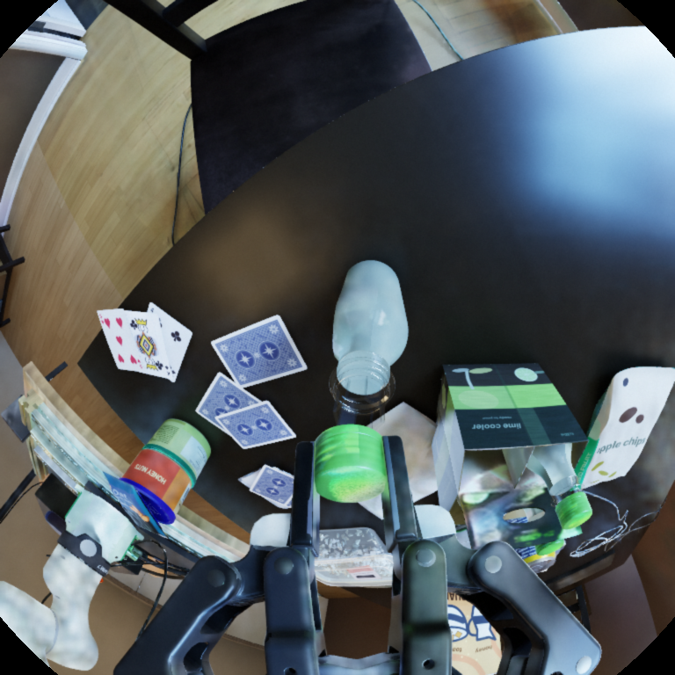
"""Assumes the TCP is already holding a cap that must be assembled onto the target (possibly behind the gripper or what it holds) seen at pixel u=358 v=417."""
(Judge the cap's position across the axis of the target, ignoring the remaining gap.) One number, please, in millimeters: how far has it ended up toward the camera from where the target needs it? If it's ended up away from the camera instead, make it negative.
-4 mm
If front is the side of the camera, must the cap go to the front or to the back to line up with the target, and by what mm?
To the front, 4 mm.
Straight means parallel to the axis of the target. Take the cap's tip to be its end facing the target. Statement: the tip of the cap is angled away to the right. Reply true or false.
false
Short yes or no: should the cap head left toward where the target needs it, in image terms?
No
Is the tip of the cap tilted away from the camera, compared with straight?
No
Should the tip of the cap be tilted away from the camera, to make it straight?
Yes
